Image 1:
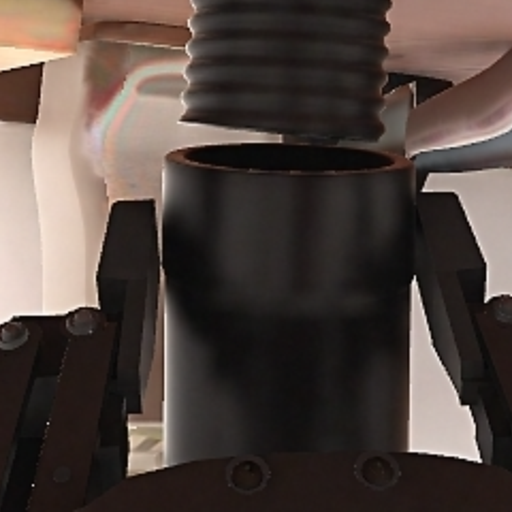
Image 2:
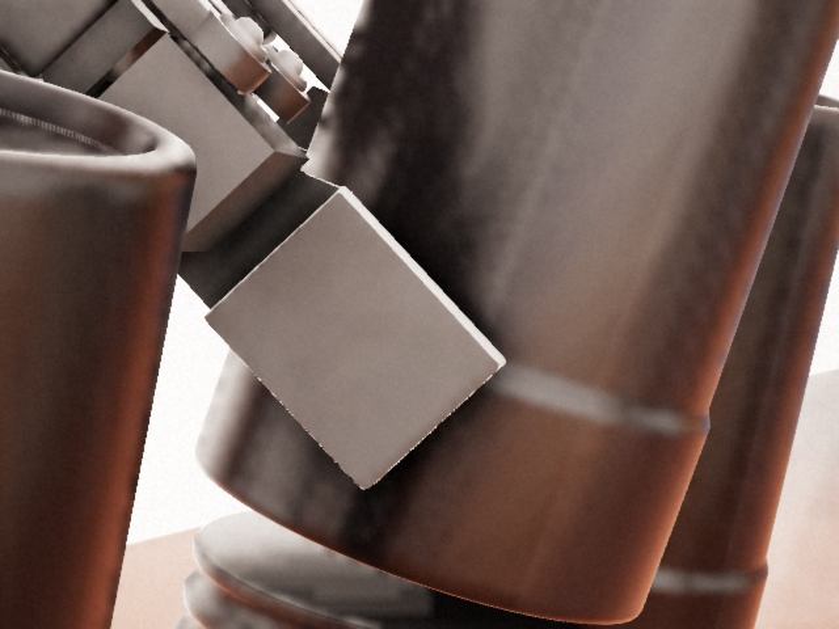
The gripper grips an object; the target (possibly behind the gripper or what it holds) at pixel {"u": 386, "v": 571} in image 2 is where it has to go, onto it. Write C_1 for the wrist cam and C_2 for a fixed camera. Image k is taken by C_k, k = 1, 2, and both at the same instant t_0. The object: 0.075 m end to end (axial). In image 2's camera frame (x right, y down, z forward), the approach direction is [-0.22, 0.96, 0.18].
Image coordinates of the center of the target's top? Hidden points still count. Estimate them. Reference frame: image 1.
[278, 133]

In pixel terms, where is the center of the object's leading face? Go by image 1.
[288, 156]

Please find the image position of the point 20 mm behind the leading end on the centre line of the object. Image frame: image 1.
[287, 276]

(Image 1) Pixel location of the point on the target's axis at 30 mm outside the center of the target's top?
[264, 317]

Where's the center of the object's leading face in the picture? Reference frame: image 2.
[417, 531]

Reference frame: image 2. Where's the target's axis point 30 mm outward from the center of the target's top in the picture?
[459, 252]

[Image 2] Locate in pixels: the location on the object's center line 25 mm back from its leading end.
[509, 274]

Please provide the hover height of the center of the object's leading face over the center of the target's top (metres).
0.0038

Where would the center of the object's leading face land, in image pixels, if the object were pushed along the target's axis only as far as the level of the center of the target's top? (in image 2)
[408, 570]

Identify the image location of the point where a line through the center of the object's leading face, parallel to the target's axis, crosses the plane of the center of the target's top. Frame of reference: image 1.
[289, 134]

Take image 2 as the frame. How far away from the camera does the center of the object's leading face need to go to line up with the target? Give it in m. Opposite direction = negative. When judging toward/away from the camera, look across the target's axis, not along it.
-0.0019

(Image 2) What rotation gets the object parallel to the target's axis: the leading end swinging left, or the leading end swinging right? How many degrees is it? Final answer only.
6.7 degrees right

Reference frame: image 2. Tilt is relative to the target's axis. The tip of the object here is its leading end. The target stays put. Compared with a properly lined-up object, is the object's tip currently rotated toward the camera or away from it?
The tip is rotated 3.5° toward the camera.
